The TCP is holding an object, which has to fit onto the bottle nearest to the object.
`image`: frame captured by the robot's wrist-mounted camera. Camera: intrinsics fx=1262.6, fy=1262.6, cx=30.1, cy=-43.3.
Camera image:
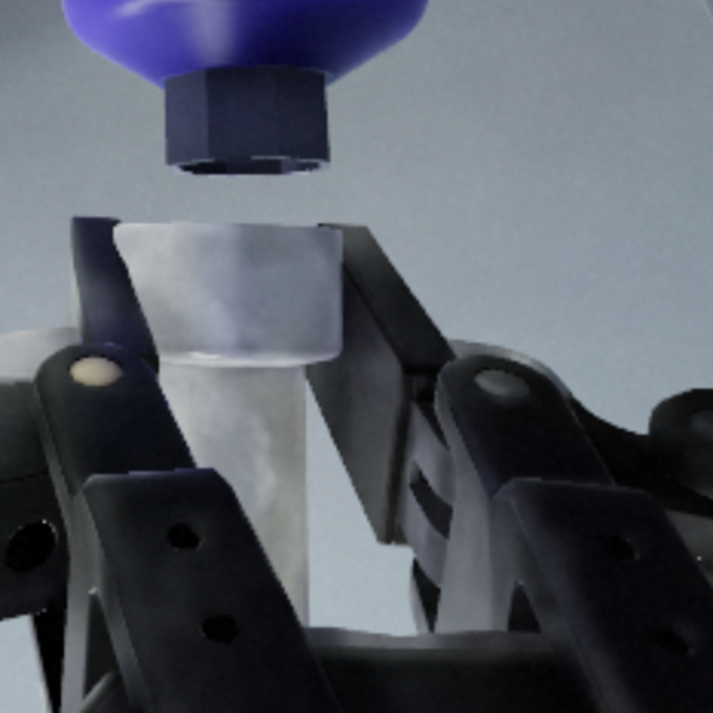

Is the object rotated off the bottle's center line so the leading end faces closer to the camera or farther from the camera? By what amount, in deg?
Closer, 2°

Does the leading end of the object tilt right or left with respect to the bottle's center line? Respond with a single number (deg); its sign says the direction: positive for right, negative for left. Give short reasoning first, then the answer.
Leading end at [226, 228]
20 mm back along its center line: [228, 394]
If it were straight, that would be at [232, 394]
The difference has a component of 4.1 px left
At about 8.24 px/mm, that's 4.1 / 8.24 = 0.5 mm
Its rear end leans asin(0.5 / 20) = 1° that way, so its leading end points right
=> 1

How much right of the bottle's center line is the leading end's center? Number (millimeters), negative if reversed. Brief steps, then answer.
Leading end at [226, 228], bottle at [249, 167]
Gap along the axis ≈ 8.8 mm
Pushed straight on, it lands at [223, 158]
Its miss has a component of 25.7 px left
Scale that way ≈ 7.64 px/mm
Offset = 25.7 / 7.64 = 3.4 mm
=> -3.4
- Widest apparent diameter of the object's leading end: 228 px
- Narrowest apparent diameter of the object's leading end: 9 px
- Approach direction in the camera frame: [0.00, -0.96, 0.28]
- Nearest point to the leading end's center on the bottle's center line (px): [252, 233]
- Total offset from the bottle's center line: 10.8 mm
